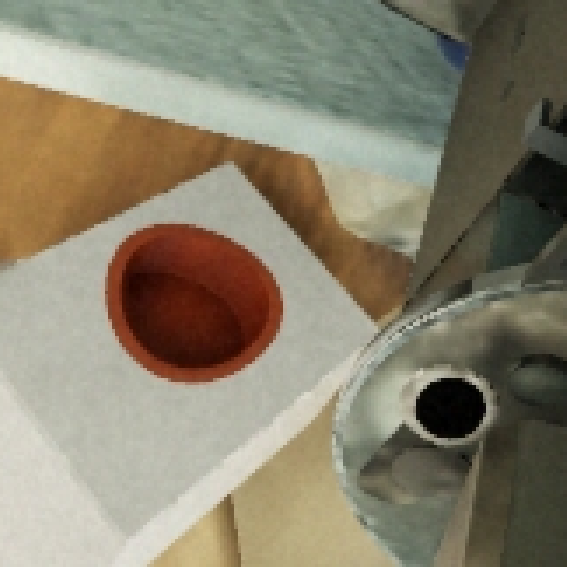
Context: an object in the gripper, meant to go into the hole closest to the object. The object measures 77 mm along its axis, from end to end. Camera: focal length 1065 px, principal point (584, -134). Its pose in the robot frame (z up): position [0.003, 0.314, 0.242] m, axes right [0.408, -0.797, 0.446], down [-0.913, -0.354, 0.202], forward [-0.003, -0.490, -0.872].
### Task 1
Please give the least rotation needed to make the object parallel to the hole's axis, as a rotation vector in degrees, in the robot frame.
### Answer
[0, -7, 1]
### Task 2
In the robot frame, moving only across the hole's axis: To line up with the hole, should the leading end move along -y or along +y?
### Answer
+y
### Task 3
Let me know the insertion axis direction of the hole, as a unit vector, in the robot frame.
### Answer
[-0.92, 0.00, -0.39]
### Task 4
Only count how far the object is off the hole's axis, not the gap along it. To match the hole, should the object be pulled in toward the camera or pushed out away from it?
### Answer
Pushed out
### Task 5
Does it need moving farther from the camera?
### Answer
Yes.
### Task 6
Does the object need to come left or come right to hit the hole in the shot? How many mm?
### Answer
Left, 14.6 mm
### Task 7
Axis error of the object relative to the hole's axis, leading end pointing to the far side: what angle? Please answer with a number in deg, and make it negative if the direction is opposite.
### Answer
-6.9
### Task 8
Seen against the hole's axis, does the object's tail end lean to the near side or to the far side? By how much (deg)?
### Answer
6.9 degrees to the far side
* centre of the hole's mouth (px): (196, 298)
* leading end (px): (462, 69)
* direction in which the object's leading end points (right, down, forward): [-0.53, 0.82, 0.23]
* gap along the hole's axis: 77.5 mm
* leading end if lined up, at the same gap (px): (397, 4)
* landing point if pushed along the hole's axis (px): (248, 361)
